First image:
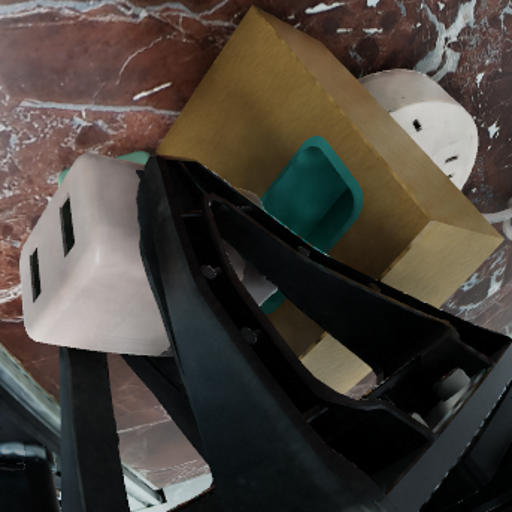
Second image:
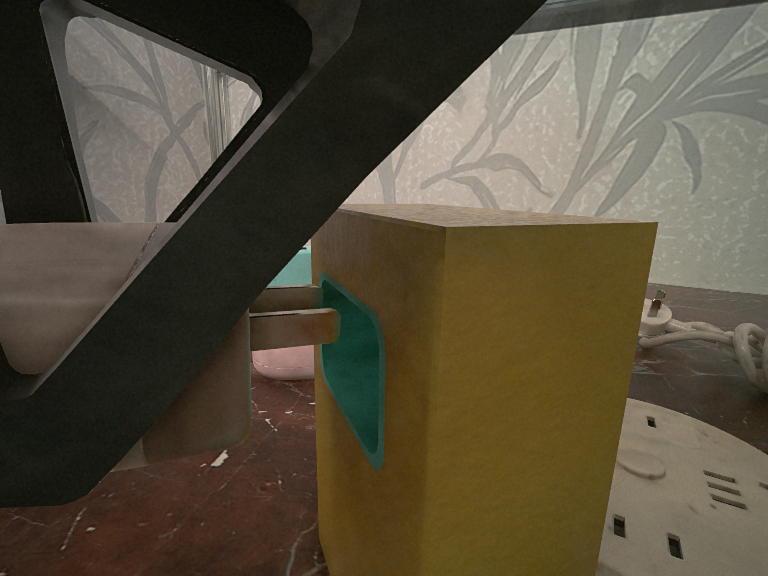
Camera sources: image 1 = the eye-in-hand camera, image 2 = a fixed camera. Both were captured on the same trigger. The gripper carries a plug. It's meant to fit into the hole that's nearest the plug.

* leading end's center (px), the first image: (274, 283)
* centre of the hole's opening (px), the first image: (289, 226)
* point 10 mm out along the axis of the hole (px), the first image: (262, 219)
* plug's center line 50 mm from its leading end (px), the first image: (98, 259)
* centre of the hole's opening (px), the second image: (344, 354)
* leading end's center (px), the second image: (330, 311)
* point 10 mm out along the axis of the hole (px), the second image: (299, 361)
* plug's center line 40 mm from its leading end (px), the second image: (76, 329)
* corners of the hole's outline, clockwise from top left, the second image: (320, 275), (379, 325), (377, 468), (322, 372)
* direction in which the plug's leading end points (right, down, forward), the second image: [0.92, -0.05, 0.38]
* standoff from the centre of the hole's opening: 5 mm
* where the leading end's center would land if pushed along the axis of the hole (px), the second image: (357, 308)
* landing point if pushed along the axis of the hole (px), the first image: (289, 285)
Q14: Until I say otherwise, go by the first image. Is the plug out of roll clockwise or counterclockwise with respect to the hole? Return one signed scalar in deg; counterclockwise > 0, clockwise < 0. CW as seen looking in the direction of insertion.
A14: -7
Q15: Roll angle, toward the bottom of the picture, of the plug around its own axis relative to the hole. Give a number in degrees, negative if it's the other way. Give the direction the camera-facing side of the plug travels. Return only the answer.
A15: 7
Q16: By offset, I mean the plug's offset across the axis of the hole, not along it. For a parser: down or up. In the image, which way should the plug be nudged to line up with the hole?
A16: up
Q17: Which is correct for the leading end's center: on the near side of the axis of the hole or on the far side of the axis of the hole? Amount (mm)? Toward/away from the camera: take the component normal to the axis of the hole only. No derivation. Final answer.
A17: near side, 4 mm
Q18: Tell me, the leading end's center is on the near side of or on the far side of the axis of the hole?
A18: near side
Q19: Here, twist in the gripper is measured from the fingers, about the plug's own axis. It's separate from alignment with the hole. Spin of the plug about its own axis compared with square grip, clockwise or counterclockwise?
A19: clockwise
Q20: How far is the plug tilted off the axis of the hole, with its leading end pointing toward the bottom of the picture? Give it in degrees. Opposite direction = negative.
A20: -1
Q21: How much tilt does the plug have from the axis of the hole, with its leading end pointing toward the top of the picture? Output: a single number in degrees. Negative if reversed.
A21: 1
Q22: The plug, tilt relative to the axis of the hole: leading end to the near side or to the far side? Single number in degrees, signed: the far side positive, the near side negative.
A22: 1
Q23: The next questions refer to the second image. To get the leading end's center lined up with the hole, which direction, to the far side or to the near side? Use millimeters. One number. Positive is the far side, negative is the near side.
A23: 14
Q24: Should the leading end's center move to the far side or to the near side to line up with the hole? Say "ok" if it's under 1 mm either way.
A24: far side
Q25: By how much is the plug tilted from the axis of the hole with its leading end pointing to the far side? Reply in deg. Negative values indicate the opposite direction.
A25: 1
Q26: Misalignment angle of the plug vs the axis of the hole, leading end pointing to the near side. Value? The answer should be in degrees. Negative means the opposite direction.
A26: -1
